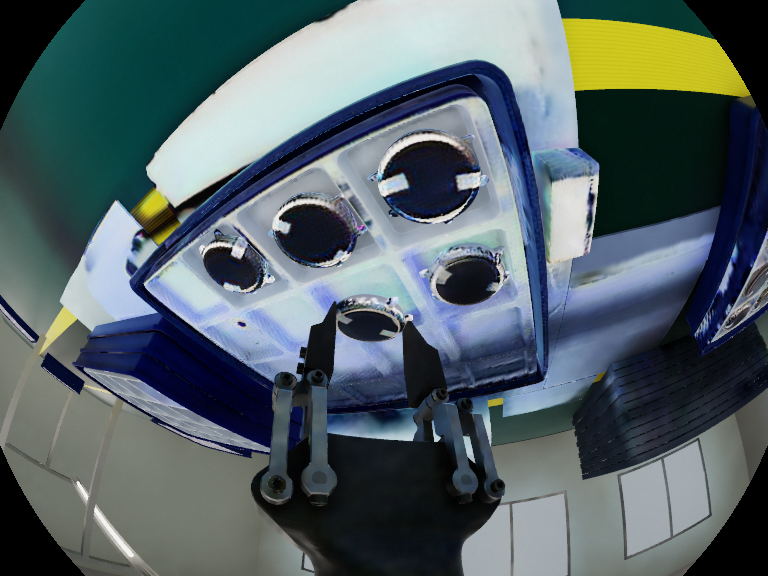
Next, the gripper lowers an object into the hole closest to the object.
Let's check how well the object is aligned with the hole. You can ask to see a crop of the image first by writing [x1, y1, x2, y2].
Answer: [250, 190, 470, 410]
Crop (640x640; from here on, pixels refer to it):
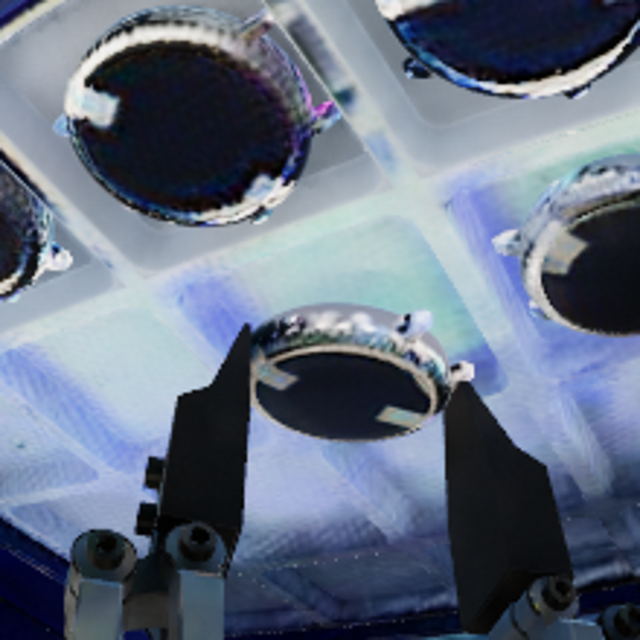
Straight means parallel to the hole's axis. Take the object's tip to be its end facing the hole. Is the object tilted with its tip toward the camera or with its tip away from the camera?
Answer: It's tilted 5° with its tip toward the camera.
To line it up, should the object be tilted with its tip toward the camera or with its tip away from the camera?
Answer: Tilt it 5° with its tip away from the camera.
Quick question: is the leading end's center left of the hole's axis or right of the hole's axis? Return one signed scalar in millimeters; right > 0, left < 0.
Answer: 0.4
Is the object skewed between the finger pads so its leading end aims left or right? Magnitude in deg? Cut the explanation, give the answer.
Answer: 0 degrees
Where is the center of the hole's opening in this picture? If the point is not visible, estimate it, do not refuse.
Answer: [346, 344]
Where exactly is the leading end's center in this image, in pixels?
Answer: [347, 353]
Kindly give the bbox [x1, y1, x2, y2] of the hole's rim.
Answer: [158, 210, 518, 439]
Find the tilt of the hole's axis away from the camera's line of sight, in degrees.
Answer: 52 degrees
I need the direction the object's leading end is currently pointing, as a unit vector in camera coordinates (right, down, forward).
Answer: [0.04, -0.79, 0.61]
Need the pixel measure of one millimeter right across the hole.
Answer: 4.5
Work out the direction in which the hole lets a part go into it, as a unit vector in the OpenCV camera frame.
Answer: [0.05, -0.73, 0.68]
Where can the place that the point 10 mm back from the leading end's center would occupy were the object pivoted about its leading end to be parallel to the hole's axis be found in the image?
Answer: [343, 390]
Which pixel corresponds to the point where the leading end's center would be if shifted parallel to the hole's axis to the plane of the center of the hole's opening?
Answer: [347, 345]
